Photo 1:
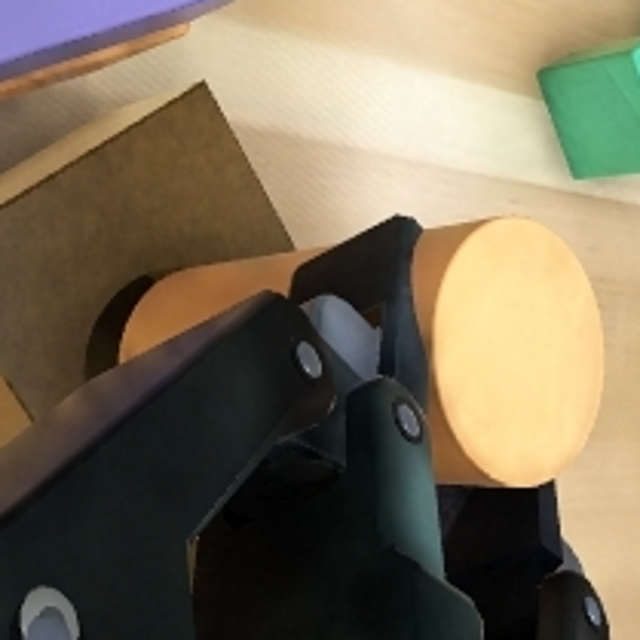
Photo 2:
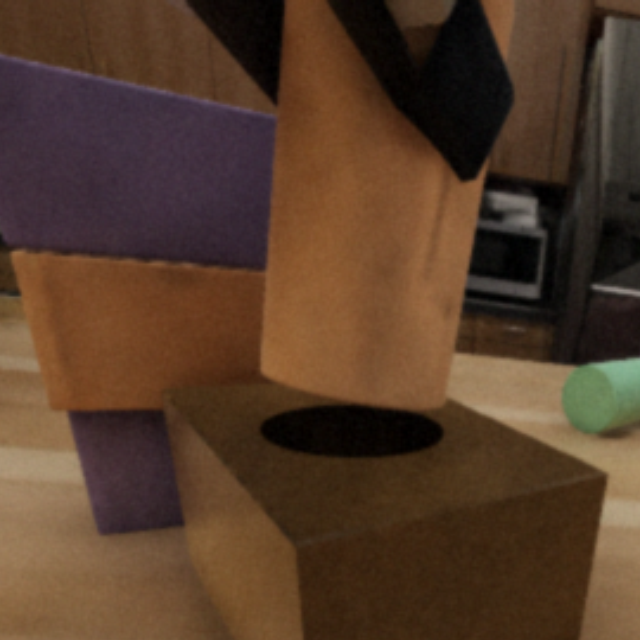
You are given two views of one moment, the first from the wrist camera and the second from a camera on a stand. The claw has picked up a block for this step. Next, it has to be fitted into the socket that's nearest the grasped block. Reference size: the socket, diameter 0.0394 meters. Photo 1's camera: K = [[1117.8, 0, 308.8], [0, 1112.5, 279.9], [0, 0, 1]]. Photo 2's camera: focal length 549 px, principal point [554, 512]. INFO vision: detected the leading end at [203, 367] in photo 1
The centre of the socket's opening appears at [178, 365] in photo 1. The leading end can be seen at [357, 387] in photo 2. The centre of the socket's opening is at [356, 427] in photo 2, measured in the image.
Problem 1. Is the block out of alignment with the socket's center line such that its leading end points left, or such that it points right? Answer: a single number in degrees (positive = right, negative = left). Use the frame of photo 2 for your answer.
-8

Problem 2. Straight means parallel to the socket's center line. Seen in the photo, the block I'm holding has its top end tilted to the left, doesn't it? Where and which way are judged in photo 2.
No

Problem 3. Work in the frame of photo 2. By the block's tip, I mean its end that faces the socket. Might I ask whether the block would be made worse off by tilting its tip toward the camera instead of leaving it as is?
Yes

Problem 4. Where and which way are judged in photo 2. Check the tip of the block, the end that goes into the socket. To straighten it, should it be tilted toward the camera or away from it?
Away from it
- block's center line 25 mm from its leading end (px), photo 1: [290, 362]
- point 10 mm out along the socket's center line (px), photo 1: [203, 368]
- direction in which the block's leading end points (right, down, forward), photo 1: [-0.66, 0.09, 0.74]
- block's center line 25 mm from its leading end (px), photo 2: [372, 268]
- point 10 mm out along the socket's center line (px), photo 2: [355, 384]
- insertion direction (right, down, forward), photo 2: [-0.12, 0.90, 0.42]
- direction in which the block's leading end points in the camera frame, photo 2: [-0.24, 0.92, 0.32]
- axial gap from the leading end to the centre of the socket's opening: 0.0093 m
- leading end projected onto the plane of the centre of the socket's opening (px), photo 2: [359, 427]
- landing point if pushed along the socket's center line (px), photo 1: [180, 364]

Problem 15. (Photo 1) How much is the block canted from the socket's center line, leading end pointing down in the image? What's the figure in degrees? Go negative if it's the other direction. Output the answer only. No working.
+5
